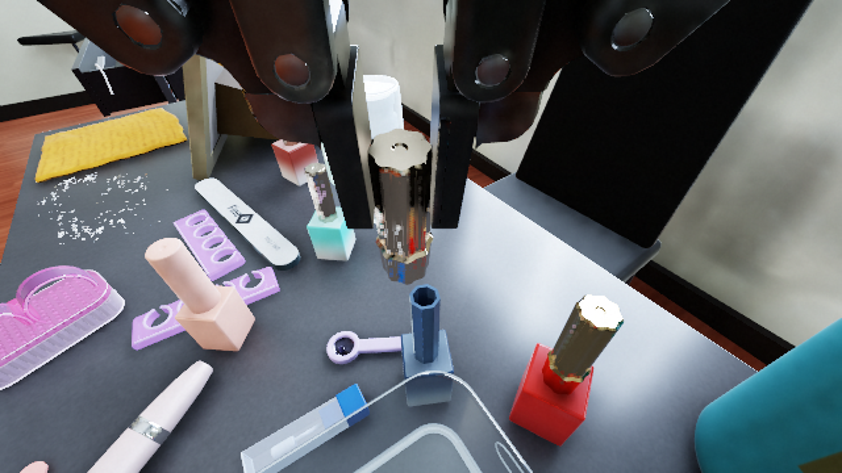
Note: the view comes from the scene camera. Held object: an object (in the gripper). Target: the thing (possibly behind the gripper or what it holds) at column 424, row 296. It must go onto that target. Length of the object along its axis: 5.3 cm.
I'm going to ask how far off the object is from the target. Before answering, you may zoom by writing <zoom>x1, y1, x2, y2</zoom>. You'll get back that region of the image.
<zoom>300, 120, 540, 360</zoom>
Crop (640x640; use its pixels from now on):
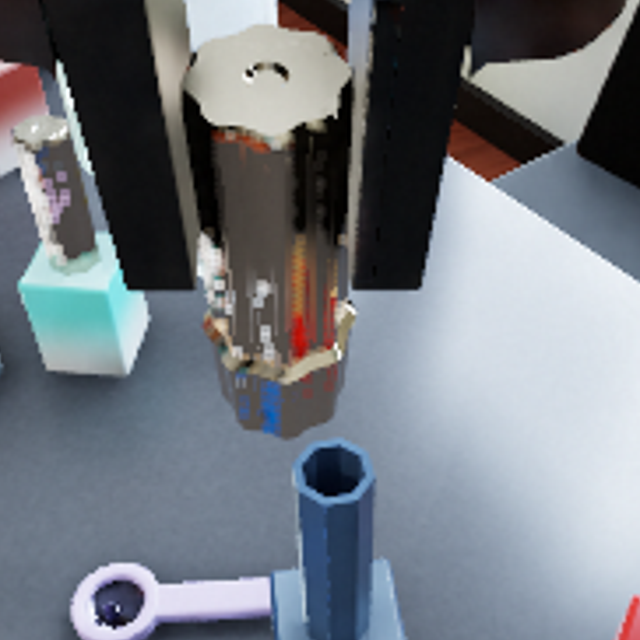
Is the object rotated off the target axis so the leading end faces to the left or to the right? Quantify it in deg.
Left, 1°
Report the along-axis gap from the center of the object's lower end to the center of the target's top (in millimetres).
26.6 mm
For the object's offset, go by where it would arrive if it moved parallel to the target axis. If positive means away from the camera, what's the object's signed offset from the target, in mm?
-4.6 mm
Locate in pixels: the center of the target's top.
[333, 470]
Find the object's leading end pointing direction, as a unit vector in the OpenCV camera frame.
[-0.01, 0.58, 0.82]
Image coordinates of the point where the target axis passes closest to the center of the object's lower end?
[331, 357]
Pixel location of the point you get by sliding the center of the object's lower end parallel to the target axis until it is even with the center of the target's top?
[292, 496]
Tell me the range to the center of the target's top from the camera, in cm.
14.6 cm
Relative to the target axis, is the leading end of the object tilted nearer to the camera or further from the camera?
Further
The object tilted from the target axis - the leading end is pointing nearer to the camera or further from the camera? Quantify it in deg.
Further, 11°
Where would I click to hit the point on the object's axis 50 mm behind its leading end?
[268, 103]
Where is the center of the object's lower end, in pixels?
[283, 384]
